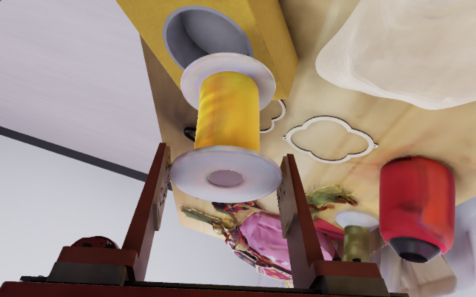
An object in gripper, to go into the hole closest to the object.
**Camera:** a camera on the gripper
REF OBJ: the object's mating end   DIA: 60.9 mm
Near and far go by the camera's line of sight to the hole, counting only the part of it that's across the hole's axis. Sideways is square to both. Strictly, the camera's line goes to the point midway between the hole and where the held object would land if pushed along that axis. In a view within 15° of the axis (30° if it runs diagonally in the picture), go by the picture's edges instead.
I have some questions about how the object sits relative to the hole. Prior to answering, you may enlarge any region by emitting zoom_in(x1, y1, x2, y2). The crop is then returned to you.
zoom_in(150, 0, 410, 260)
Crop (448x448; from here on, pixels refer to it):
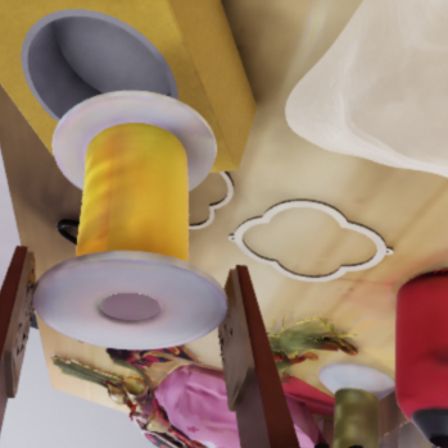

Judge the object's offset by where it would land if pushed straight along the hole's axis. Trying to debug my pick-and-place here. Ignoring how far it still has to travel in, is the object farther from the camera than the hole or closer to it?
Closer

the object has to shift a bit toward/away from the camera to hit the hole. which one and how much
away, 22 mm

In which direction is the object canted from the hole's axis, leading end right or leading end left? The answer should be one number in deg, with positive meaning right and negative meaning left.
-15
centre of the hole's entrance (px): [98, 86]
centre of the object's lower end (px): [134, 151]
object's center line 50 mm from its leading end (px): [128, 266]
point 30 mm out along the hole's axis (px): [73, 132]
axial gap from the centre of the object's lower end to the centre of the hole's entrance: 42 mm
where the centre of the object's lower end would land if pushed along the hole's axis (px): [166, 80]
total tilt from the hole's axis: 16°
